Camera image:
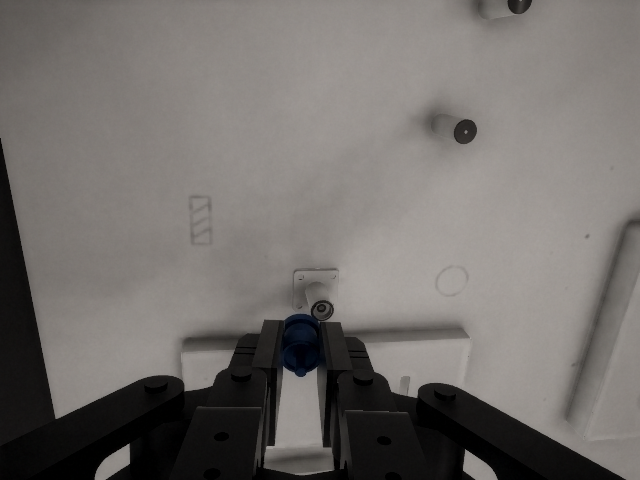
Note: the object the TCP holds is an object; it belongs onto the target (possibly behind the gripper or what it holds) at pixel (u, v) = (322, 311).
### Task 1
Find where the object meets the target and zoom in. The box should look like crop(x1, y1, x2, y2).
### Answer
crop(240, 270, 350, 380)
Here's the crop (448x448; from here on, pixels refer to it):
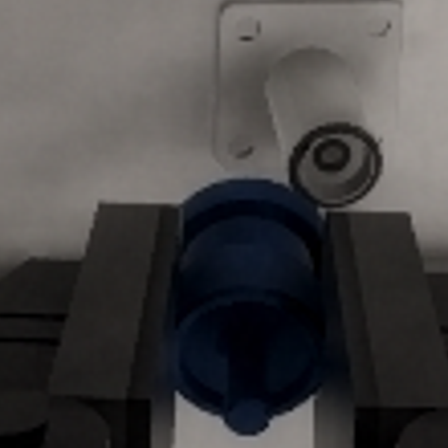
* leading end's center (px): (247, 244)
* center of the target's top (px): (336, 168)
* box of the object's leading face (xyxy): [164, 174, 330, 312]
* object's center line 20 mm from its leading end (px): (244, 398)
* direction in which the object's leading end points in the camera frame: [-0.02, -0.41, 0.91]
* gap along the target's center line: 1.9 mm
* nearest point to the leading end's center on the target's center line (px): (339, 179)
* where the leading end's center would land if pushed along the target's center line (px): (245, 232)

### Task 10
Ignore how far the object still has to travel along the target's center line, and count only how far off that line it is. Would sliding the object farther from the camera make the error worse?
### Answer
Yes

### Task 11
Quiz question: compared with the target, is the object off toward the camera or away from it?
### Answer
Away from it

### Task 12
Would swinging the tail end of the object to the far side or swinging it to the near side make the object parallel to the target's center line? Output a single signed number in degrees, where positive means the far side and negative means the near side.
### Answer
-1
